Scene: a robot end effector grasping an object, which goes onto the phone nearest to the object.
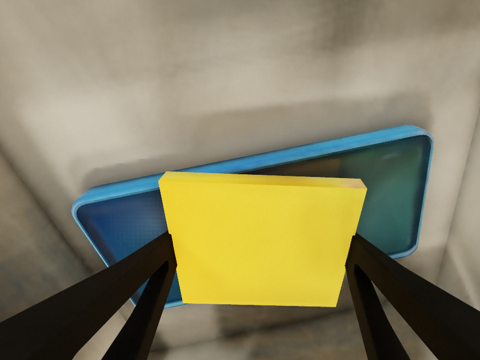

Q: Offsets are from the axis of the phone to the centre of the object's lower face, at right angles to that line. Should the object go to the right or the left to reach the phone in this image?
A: The right
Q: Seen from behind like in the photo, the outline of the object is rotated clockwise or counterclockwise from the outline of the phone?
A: clockwise
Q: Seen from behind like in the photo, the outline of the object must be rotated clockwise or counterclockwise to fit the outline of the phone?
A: counterclockwise
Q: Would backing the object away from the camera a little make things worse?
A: No
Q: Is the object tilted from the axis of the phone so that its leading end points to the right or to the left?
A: right
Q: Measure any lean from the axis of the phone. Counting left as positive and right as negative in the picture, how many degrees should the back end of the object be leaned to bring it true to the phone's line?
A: -7°
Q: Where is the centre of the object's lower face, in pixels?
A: [261, 241]
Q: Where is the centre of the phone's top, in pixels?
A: [269, 234]
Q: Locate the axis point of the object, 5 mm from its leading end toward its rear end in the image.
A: [261, 249]
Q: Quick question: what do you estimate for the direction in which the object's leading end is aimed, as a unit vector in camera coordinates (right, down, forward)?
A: [0.01, -0.42, 0.91]
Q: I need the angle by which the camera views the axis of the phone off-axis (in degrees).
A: 45
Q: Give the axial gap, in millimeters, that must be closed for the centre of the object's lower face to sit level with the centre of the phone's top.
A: 5.6 mm
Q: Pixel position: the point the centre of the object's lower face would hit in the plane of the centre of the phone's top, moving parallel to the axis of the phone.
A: [260, 233]
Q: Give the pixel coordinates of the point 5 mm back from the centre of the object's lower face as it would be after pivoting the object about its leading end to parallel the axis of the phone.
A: [262, 249]
